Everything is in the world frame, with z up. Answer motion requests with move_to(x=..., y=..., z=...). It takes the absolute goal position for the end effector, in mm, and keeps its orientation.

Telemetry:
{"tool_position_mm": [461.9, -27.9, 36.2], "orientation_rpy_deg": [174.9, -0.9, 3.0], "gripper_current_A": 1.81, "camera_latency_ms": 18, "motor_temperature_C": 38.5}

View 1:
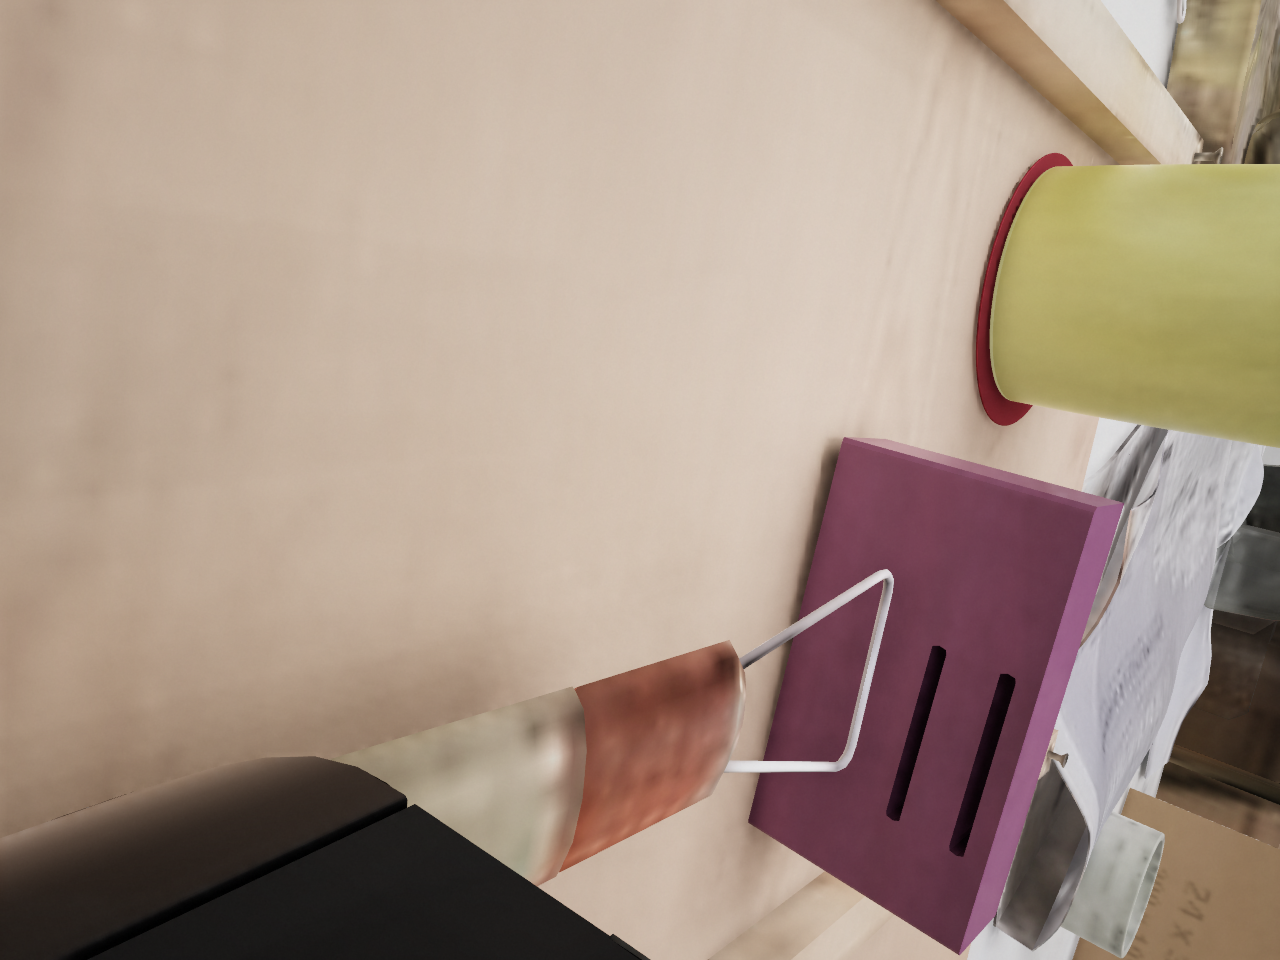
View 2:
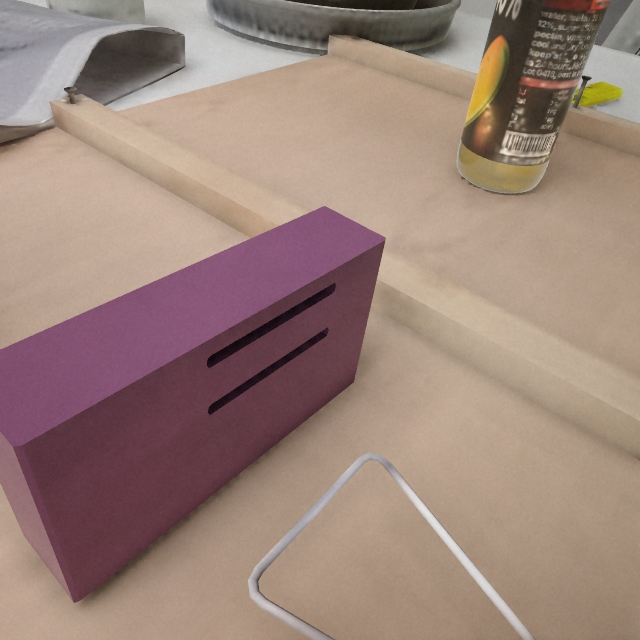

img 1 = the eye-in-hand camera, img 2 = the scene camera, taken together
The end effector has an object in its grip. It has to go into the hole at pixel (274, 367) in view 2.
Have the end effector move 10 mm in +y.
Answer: move_to(x=461.9, y=-17.9, z=36.2)
